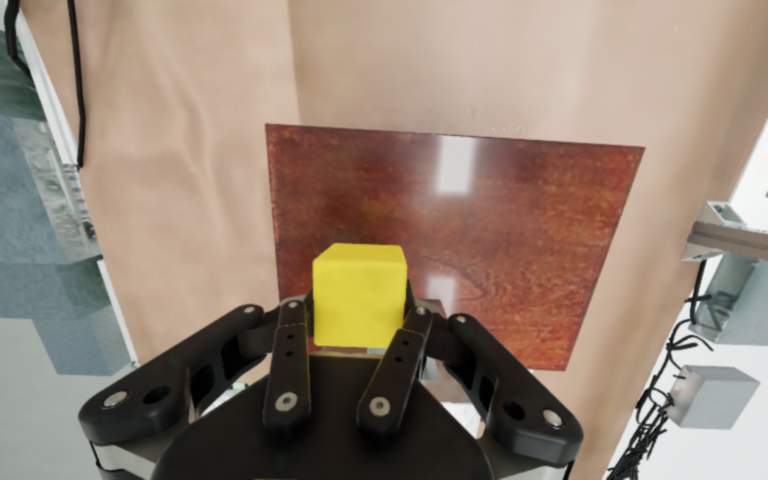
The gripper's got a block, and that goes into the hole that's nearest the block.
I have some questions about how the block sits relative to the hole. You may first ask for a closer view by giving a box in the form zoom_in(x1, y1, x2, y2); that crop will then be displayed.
zoom_in(170, 200, 450, 480)
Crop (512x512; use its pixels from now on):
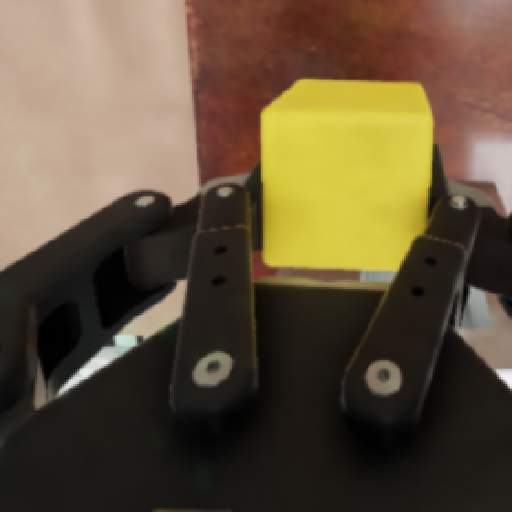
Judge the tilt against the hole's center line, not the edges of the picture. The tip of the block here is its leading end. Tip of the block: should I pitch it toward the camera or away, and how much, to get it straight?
Away, 8°
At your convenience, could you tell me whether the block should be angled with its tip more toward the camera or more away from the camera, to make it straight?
Away
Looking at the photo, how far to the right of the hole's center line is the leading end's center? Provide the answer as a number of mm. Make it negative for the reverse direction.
-28
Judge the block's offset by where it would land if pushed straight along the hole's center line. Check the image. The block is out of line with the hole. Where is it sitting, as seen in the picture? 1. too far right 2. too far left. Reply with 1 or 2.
2
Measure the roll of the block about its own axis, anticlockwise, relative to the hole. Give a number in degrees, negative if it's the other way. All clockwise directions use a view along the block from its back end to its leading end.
0
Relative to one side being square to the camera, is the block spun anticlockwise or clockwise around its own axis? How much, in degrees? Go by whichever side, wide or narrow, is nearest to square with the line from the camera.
5 degrees clockwise
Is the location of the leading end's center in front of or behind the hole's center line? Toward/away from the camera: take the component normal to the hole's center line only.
in front
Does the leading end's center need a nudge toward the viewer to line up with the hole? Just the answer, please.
no
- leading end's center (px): (351, 229)
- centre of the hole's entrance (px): (421, 275)
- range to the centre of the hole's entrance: 20.4 cm
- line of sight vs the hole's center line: 48 degrees
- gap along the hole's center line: 36 mm
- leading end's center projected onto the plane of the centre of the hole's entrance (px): (350, 309)
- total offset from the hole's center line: 34 mm
